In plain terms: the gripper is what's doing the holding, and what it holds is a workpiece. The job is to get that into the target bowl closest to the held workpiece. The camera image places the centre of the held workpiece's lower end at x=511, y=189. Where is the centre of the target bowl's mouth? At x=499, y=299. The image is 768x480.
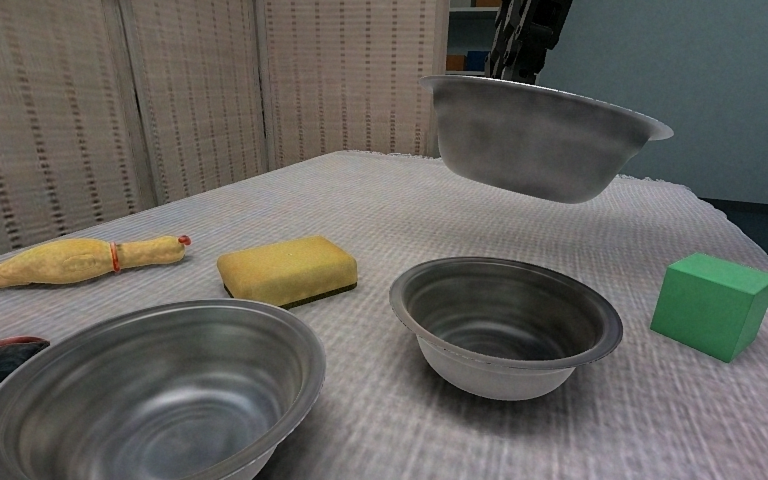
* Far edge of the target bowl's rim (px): x=504, y=262
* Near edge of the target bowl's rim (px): x=491, y=356
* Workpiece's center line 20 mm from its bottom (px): x=522, y=154
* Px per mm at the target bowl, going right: 1.7
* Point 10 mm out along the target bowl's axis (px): x=501, y=284
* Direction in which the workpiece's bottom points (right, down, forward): [-0.23, 0.95, 0.22]
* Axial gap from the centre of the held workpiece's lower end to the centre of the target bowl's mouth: 65 mm
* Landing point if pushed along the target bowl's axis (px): x=497, y=290
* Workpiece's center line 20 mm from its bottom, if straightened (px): x=516, y=154

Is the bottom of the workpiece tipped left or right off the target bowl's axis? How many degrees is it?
9 degrees left

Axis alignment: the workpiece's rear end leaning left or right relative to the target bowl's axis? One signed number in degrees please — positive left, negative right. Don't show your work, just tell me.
-9

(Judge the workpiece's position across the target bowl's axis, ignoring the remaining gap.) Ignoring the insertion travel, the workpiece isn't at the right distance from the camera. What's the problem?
It's too far from the camera.

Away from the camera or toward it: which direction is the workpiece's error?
Away from the camera.

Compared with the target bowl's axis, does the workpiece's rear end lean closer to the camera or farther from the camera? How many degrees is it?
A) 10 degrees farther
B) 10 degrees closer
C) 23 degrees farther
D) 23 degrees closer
A

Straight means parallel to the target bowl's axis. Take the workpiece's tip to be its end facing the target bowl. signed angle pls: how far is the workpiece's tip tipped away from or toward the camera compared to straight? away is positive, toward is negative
-10°
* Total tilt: 14 degrees
